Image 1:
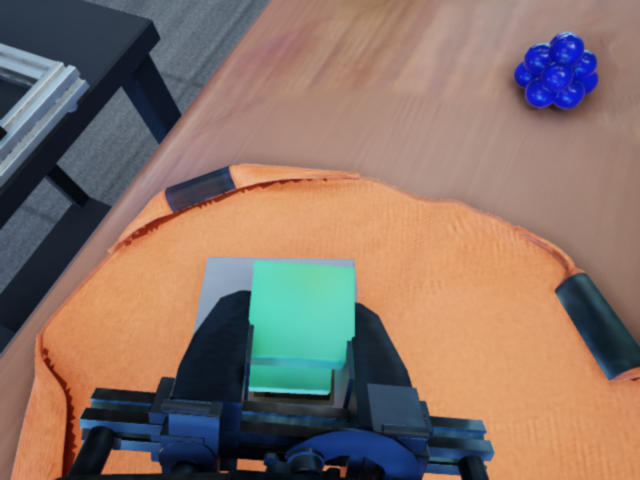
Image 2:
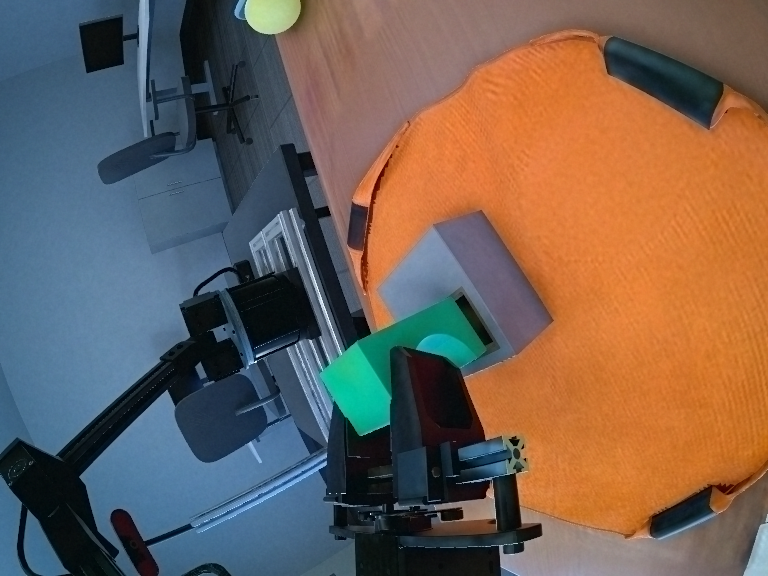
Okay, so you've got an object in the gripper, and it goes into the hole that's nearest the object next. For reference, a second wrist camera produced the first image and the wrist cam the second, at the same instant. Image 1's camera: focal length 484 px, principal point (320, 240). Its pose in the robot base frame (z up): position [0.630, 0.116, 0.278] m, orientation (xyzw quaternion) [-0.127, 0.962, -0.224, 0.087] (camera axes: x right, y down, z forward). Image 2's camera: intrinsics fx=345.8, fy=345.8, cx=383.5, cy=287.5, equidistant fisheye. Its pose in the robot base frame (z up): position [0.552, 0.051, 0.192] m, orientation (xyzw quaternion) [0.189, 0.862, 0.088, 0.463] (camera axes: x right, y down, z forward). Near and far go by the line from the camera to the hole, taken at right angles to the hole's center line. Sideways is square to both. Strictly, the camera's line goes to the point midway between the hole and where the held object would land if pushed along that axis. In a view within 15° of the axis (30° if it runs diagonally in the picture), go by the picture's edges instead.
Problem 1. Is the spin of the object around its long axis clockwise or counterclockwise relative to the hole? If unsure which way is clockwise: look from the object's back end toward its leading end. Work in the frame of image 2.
counterclockwise
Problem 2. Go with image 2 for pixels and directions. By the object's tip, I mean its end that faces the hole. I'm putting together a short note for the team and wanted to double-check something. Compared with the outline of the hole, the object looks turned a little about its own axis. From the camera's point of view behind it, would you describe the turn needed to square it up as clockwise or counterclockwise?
Clockwise
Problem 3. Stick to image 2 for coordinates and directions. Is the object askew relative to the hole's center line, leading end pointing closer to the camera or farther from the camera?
farther
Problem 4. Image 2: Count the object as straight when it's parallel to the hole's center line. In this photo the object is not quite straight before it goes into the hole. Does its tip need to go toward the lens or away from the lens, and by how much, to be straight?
Toward the lens, 12.8°
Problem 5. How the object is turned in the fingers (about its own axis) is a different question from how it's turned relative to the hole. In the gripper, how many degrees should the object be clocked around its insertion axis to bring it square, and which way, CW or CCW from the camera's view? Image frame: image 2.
2.1° CW
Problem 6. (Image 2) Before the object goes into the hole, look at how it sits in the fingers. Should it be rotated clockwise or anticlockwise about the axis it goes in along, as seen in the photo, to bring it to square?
It should be rotated clockwise.
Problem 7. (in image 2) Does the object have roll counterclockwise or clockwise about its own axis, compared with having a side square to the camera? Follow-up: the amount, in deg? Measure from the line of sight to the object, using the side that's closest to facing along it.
0.7° counterclockwise
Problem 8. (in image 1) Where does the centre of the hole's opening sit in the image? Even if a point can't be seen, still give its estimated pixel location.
(294, 361)
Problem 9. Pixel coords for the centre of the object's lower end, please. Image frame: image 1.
(290, 355)
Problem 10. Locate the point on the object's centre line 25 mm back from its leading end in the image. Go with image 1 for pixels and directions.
(294, 339)
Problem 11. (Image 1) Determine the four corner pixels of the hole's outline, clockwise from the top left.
(262, 325), (333, 327), (329, 400), (253, 396)
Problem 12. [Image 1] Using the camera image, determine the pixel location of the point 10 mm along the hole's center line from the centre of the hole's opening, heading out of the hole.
(290, 355)
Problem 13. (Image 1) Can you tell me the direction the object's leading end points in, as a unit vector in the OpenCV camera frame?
[-0.11, 0.43, 0.89]
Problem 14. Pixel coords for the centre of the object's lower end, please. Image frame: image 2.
(447, 337)
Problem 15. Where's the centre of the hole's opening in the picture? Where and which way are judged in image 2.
(459, 330)
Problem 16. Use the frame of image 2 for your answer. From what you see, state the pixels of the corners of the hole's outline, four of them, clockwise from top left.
(428, 316), (461, 291), (496, 346), (457, 364)
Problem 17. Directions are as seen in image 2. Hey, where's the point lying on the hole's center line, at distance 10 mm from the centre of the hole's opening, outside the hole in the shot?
(446, 339)
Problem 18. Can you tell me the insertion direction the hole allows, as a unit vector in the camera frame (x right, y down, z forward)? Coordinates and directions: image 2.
[0.76, -0.33, 0.56]
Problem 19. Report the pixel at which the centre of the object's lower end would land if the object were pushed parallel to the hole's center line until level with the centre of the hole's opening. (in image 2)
(459, 330)
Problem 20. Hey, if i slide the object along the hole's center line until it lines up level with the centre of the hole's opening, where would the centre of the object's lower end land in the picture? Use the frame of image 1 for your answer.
(294, 360)
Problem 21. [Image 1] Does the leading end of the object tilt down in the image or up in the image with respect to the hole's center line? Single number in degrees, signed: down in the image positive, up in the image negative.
-1.2
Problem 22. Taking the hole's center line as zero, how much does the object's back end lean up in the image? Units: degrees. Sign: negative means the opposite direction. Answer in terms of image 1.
-1.2
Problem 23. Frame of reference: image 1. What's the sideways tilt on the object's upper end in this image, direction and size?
Right, 12.8°
